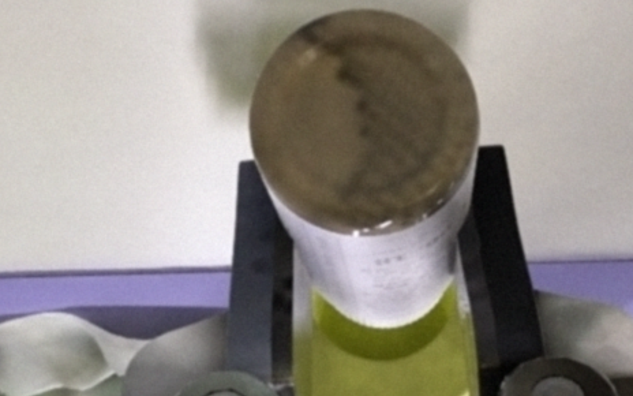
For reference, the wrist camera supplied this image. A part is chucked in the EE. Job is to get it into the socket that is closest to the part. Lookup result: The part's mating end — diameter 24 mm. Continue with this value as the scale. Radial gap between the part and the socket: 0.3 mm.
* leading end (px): x=383, y=261
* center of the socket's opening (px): x=380, y=286
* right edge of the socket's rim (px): x=456, y=282
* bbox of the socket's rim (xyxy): [306, 215, 455, 360]
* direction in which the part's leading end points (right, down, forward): [0.08, 0.28, 0.96]
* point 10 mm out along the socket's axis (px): x=379, y=269
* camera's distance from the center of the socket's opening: 22.6 cm
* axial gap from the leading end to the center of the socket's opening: 15.2 mm
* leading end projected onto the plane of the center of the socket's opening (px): x=385, y=288
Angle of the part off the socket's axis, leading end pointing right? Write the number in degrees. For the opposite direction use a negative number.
1
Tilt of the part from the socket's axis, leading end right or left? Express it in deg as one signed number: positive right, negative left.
1
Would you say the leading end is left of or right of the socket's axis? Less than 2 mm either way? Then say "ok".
ok
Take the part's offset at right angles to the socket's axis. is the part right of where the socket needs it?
yes
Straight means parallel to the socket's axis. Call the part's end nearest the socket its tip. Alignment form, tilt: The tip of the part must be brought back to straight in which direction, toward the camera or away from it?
The tip must be brought back 5° toward the camera.
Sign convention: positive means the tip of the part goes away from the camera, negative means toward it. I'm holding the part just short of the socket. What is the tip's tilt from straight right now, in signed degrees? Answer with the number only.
5
